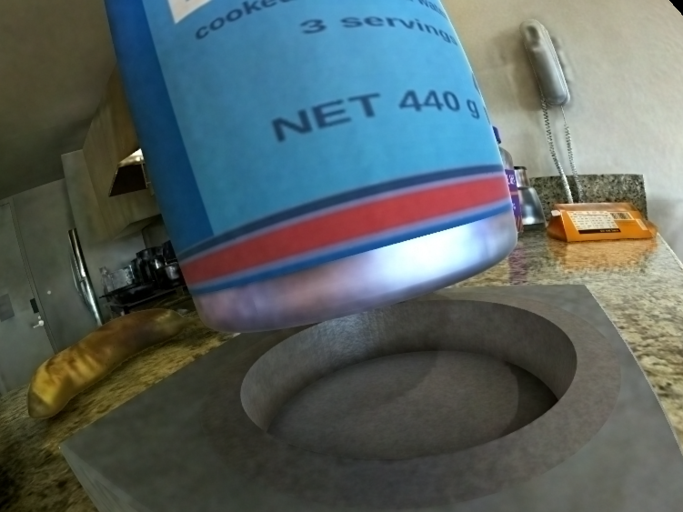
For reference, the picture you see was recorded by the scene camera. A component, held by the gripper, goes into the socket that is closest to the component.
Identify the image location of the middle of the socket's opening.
(405,347)
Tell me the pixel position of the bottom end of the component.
(357,270)
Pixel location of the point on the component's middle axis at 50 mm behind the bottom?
(291,70)
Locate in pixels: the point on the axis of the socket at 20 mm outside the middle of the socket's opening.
(391,257)
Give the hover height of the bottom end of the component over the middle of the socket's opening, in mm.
17.4 mm
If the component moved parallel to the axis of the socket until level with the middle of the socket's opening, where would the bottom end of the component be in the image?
(370,341)
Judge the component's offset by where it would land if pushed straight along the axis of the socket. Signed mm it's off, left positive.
7.9 mm
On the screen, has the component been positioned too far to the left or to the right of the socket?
It has been positioned too far to the left.
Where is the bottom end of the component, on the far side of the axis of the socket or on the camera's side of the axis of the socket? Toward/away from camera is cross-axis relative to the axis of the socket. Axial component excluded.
Far side
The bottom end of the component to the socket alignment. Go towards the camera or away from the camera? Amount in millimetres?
Towards, 7.1 mm
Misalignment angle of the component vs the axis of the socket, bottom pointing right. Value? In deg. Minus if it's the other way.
4
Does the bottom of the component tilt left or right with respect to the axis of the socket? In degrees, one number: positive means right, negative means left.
4
